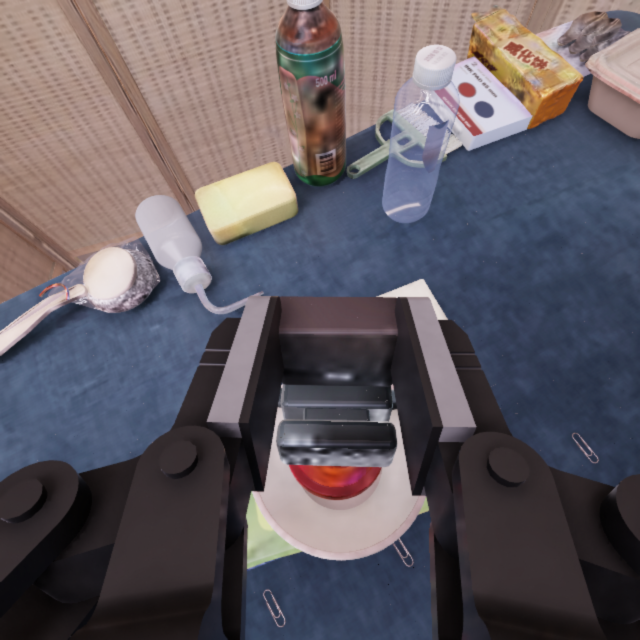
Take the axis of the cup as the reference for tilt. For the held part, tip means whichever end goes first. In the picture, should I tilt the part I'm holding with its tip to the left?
No
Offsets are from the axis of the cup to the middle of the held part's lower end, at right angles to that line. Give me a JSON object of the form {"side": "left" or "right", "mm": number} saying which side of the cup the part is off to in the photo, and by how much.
{"side": "left", "mm": 1.0}
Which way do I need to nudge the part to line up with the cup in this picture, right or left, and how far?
Right, 1.0 mm
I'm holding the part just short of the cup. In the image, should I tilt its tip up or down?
Up
